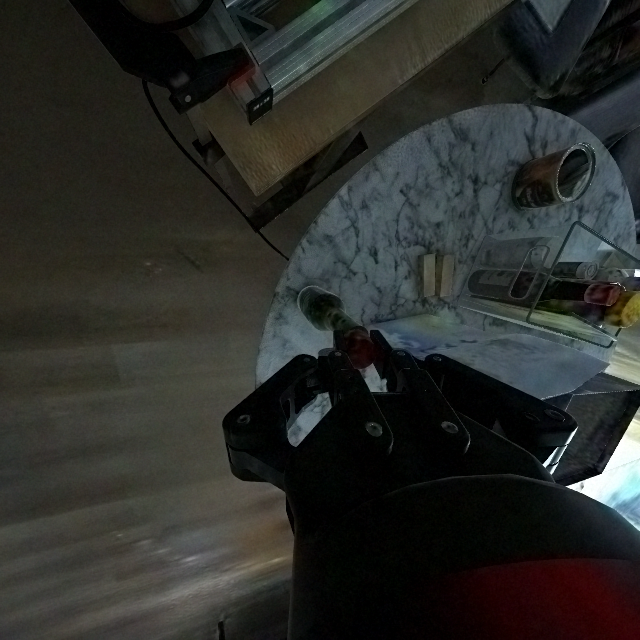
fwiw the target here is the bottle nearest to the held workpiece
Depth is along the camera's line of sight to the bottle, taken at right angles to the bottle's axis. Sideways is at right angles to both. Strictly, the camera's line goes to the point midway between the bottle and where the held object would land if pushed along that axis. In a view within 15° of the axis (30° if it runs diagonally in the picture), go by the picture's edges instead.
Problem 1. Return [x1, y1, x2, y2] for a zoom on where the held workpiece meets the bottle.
[290, 280, 390, 380]
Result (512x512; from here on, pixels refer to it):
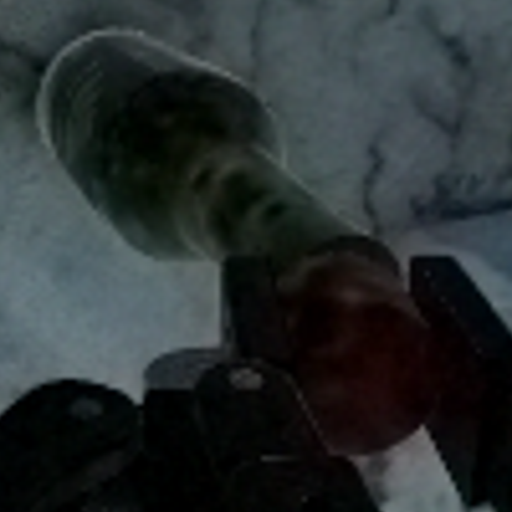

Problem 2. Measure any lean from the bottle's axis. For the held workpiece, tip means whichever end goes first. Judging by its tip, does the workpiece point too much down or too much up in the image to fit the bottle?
up

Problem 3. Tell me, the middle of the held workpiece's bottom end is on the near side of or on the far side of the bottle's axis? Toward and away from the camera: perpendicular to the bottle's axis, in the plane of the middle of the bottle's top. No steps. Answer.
near side

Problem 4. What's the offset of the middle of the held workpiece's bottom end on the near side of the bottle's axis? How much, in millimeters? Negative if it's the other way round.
5.0

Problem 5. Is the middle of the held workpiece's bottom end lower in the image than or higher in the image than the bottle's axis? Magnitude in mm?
lower, 5.0 mm

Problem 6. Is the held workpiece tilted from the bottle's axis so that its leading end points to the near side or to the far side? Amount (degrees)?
far side, 7.8°

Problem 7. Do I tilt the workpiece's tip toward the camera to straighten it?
Yes.
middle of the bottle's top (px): (345, 295)
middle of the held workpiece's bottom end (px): (334, 325)
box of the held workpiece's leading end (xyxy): [255, 252, 412, 395]
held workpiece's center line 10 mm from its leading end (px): (346, 356)
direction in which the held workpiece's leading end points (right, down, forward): [-0.02, -0.34, 0.94]
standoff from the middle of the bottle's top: 11.1 mm
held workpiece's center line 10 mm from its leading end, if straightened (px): (362, 351)
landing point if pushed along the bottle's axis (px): (306, 300)
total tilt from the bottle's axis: 14.4°
